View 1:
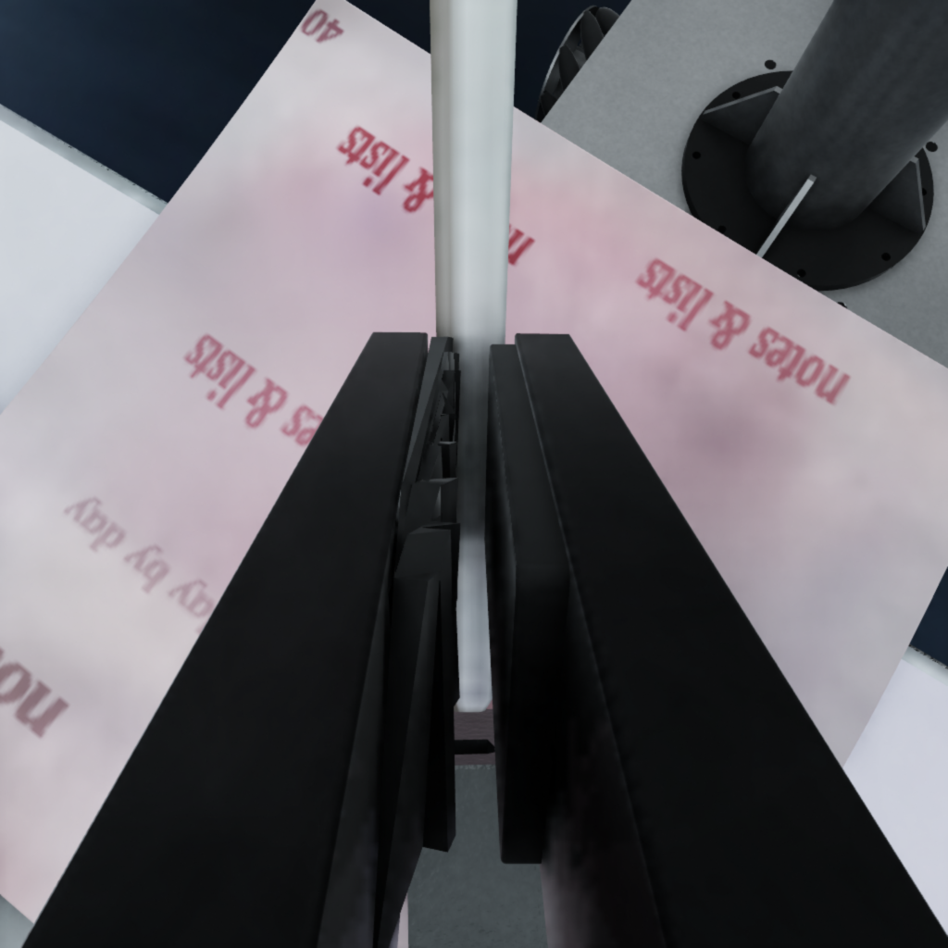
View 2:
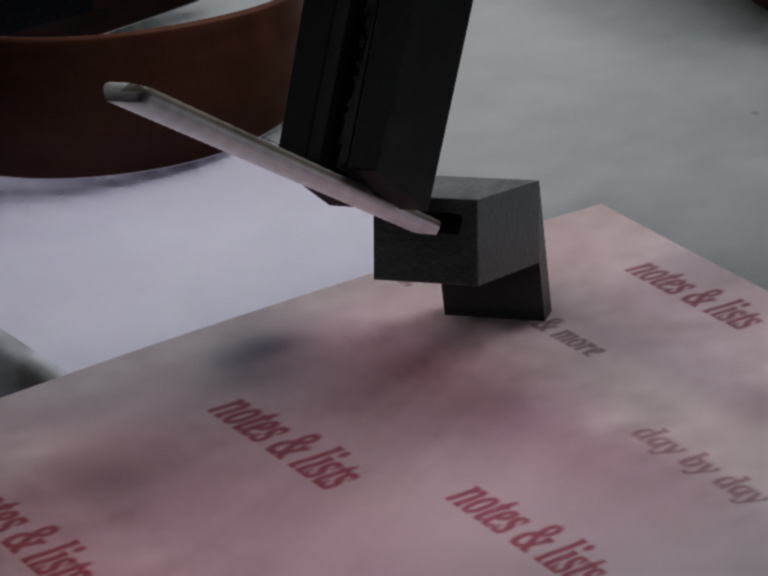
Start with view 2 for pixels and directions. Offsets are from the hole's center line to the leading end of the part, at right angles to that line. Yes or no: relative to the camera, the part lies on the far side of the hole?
Yes

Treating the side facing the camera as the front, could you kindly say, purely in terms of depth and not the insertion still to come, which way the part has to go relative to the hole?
Toward the front

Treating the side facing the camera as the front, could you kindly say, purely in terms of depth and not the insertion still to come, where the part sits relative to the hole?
Behind it

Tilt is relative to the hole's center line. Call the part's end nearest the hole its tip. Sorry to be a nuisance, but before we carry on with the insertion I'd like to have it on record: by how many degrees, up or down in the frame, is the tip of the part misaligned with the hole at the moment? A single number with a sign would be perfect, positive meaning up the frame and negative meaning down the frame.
-17°

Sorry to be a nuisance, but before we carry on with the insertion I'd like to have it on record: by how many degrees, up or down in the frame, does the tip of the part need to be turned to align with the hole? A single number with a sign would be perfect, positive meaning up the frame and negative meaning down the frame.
+17°

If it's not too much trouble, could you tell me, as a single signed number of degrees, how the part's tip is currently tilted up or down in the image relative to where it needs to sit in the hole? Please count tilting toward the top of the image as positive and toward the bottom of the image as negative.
-17°

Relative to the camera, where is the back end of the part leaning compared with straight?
Toward the camera
